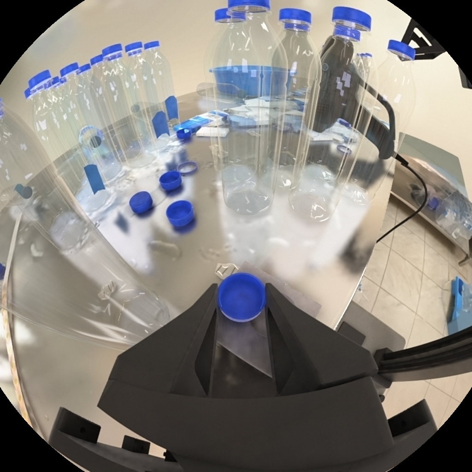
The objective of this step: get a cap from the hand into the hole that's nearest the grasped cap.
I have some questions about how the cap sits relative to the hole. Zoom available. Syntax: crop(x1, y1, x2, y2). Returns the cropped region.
crop(150, 210, 320, 380)
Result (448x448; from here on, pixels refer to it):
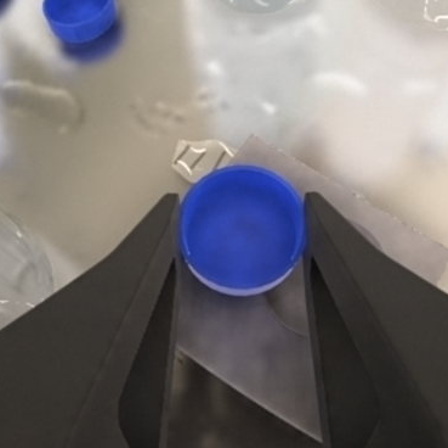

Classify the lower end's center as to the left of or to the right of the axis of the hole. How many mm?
22.4 mm left

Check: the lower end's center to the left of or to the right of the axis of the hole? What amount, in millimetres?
22.4 mm left

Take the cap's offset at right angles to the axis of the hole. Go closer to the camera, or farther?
Closer.

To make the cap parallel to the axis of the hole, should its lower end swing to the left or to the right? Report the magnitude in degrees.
1° right

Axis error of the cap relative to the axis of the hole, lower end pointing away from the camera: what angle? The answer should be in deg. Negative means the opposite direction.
1

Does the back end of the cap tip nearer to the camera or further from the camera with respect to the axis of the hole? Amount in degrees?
1° nearer
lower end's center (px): (241, 238)
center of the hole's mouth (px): (326, 274)
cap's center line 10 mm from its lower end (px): (242, 226)
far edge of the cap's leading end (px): (258, 185)
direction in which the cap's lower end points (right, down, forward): [0.01, 0.57, 0.82]
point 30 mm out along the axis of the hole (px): (349, 239)
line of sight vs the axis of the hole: 16°
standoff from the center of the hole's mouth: 3.0 mm
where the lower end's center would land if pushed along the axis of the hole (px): (241, 241)
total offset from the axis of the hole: 22.6 mm
